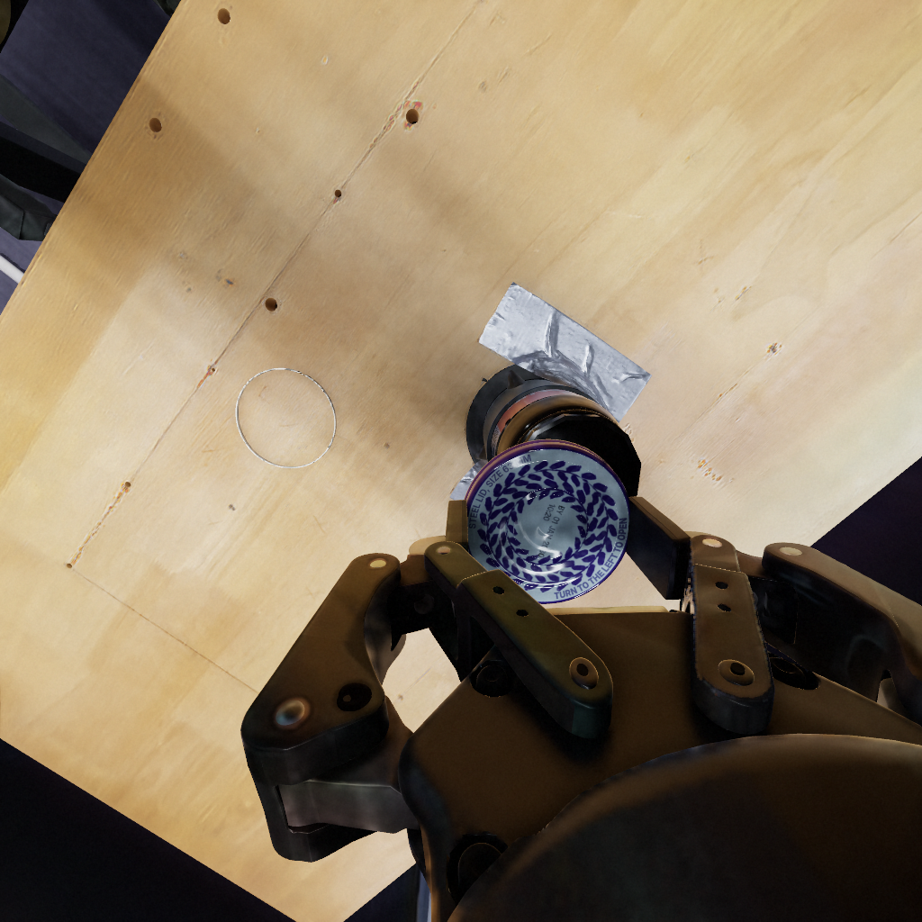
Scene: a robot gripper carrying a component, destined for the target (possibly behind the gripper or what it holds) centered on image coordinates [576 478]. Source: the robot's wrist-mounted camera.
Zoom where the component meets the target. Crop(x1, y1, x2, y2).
crop(380, 350, 700, 670)
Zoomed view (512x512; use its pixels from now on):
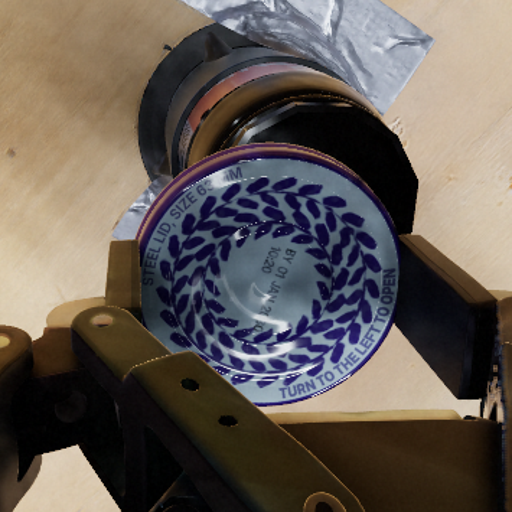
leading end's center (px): (262, 273)
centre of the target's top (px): (315, 204)
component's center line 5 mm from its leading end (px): (266, 281)
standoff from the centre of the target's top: 29 mm
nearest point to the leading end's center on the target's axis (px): (343, 238)
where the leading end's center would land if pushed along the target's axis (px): (245, 235)

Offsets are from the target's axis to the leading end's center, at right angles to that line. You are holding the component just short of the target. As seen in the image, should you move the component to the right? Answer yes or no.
Yes

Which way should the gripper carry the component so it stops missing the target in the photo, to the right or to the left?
It should carry it to the right.

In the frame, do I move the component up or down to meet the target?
up

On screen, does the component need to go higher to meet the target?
Yes

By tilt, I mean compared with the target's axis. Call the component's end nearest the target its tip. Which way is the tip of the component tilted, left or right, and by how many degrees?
Left, 2 degrees
